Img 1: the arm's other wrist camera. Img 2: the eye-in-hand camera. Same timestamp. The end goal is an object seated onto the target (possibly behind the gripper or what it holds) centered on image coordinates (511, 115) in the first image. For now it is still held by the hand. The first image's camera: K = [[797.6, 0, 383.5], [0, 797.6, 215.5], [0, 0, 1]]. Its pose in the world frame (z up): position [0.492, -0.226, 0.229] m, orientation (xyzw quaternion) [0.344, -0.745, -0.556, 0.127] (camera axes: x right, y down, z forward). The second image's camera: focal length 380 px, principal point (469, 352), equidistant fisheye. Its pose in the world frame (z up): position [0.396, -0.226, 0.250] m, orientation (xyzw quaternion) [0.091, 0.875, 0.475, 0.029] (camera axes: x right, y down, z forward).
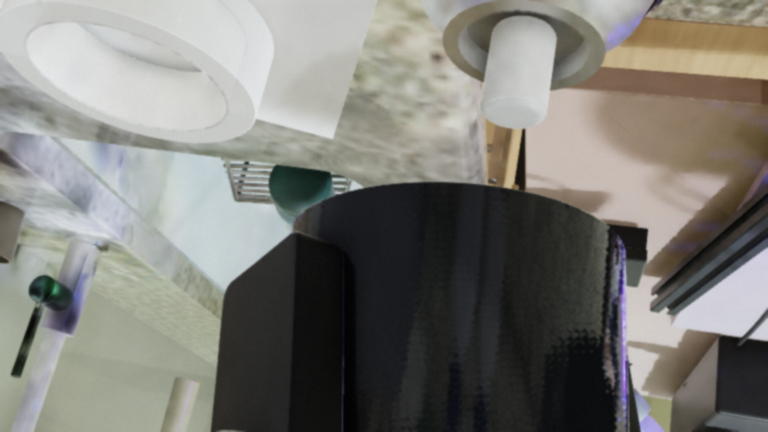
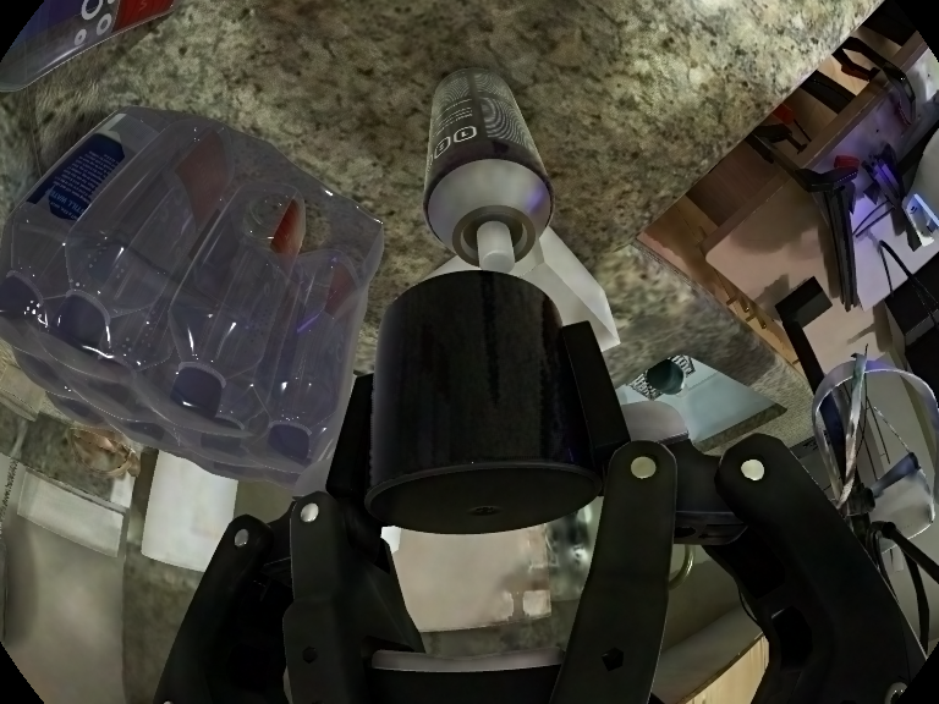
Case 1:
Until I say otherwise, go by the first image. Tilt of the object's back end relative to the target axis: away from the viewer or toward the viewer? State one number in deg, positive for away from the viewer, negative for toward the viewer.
-2.5
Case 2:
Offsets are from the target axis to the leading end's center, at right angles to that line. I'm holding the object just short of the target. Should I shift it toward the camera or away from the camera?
I should shift it away from the camera.
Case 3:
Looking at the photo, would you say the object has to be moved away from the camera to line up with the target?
Yes
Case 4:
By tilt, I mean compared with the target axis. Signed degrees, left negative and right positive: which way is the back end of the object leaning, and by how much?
+6.1°
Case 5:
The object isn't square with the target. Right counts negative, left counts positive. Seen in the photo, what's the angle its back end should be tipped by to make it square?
6.1°
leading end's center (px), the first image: (453, 254)
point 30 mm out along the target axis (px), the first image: (486, 272)
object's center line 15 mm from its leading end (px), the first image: (447, 347)
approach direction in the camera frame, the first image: [0.19, -0.92, 0.35]
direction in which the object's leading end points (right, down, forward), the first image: [0.09, -0.91, 0.40]
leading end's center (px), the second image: (471, 343)
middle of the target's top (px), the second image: (497, 266)
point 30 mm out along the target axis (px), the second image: (506, 340)
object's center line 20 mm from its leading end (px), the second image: (476, 403)
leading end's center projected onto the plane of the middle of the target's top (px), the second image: (467, 266)
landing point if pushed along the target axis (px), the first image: (482, 88)
